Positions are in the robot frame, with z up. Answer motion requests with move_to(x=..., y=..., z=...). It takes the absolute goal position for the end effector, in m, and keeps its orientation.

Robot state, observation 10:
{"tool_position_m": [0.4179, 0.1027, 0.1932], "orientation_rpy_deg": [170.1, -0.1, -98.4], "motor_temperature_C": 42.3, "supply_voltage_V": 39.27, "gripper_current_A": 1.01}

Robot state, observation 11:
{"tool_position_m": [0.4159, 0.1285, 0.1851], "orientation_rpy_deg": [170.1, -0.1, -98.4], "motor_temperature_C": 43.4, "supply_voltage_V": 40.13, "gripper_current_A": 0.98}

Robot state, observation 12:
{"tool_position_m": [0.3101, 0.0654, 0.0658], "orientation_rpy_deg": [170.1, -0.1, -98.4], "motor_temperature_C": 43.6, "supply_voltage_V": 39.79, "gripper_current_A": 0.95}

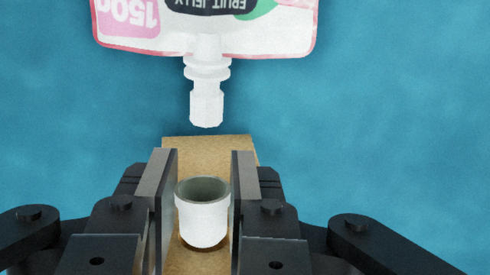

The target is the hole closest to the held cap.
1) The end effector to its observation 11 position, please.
move_to(x=0.4159, y=0.1285, z=0.1851)
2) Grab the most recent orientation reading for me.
[170.1, -0.1, -98.4]
